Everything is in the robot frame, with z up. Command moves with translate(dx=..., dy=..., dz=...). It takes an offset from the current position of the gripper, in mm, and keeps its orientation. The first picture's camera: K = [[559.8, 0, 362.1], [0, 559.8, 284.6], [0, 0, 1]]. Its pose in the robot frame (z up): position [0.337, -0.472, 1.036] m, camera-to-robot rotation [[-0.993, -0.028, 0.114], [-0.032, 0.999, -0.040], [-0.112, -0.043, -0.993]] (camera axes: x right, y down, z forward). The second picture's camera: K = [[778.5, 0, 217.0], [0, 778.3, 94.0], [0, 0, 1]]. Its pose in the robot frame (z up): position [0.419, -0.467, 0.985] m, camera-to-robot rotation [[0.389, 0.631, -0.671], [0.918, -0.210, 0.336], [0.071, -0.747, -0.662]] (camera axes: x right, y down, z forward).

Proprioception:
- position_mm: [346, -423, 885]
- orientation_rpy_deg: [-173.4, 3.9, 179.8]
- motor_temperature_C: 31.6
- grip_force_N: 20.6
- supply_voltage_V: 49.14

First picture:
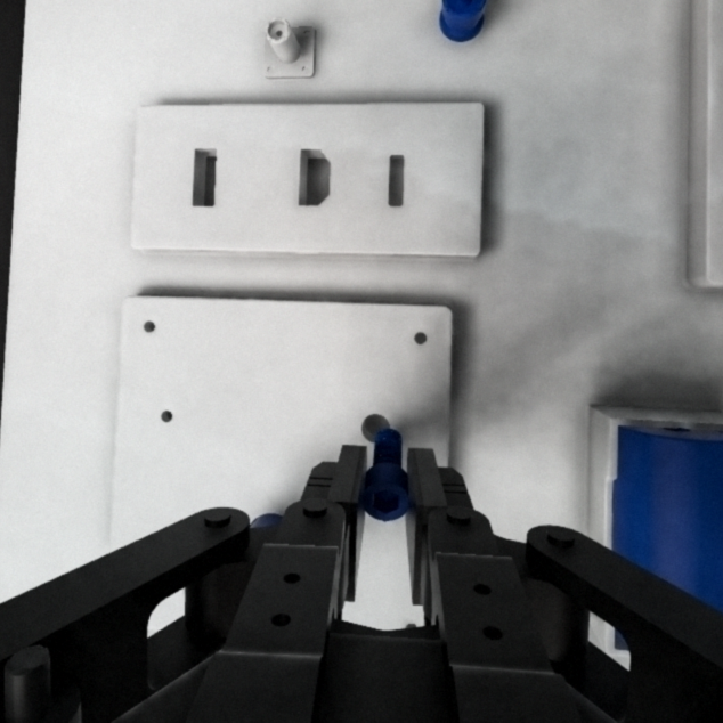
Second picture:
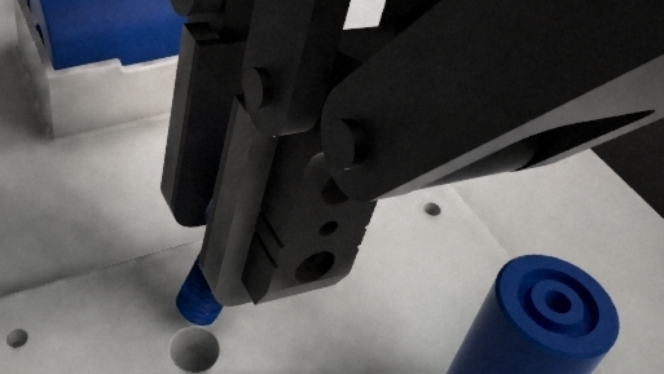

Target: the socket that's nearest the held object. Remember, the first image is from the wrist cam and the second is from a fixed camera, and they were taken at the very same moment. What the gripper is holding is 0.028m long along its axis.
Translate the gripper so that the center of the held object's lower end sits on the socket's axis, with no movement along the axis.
translate(dx=4, dy=-2, dz=0)
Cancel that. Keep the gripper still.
translate(dx=0, dy=0, dz=0)
